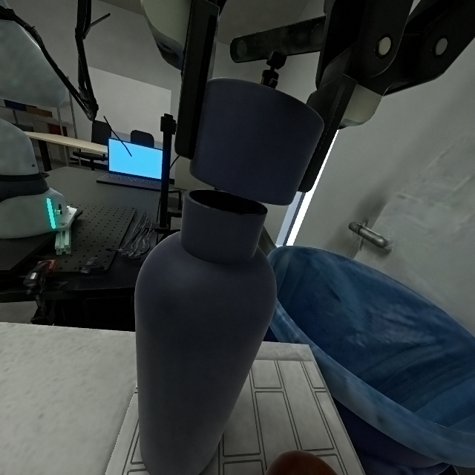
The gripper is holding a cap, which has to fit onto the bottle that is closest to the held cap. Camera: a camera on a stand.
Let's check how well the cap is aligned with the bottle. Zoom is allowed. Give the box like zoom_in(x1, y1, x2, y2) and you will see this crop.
zoom_in(110, 50, 330, 270)
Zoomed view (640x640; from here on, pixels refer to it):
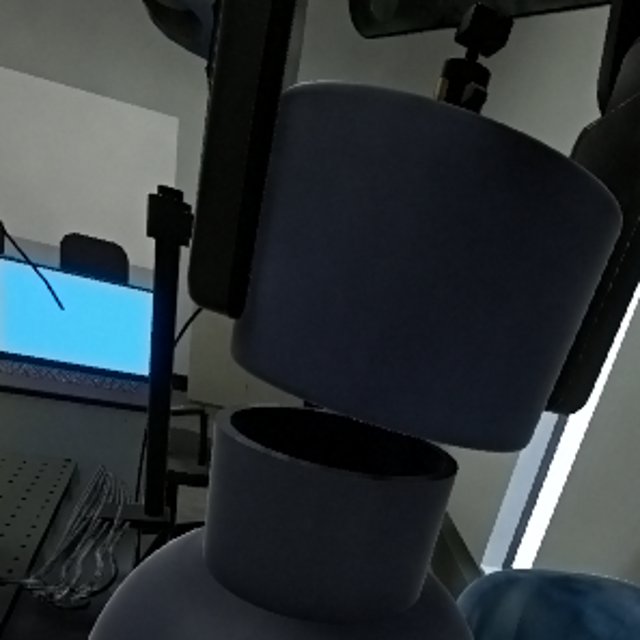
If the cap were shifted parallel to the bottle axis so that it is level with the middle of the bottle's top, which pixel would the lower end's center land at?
(370, 447)
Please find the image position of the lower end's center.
(381, 399)
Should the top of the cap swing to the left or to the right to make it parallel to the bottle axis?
left
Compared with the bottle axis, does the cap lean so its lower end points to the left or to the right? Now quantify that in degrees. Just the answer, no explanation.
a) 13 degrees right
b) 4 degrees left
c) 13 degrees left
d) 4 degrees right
b
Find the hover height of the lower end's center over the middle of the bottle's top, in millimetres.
7.1 mm
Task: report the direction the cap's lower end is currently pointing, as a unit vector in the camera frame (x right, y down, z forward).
[-0.28, 0.87, 0.40]
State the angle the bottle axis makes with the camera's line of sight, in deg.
76 degrees
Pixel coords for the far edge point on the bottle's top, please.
(348, 413)
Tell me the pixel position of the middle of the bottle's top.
(340, 436)
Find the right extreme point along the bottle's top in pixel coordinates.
(458, 463)
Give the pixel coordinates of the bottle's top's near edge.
(328, 472)
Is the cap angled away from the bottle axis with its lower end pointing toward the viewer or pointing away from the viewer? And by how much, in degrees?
0 degrees
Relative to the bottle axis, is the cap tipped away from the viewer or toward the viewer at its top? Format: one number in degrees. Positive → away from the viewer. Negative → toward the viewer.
0
